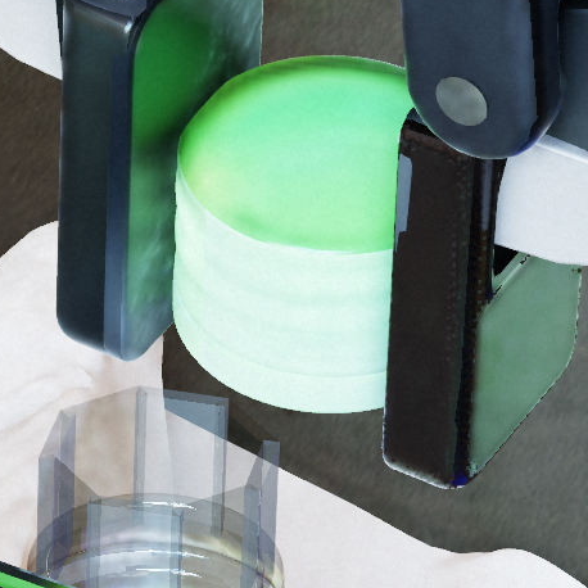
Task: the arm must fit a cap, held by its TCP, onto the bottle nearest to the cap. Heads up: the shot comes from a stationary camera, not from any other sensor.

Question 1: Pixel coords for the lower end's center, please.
[327, 311]

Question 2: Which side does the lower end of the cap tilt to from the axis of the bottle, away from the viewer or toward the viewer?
Away

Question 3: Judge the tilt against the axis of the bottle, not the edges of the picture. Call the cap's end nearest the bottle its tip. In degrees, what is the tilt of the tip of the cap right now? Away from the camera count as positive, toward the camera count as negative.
+10°

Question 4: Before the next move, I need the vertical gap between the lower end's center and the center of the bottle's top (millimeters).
14.1 mm

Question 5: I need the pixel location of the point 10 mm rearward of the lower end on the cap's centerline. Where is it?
[330, 220]

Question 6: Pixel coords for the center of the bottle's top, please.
[159, 450]

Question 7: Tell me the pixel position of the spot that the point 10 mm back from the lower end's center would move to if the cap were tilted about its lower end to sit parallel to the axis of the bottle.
[331, 207]

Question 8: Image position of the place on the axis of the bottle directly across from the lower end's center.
[163, 308]

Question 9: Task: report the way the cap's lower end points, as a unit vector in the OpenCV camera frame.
[0.03, 0.76, 0.65]

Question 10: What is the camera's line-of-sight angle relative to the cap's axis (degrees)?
48°

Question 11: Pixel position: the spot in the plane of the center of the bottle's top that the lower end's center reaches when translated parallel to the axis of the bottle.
[320, 452]

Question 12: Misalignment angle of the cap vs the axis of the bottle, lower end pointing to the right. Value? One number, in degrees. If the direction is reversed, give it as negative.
1
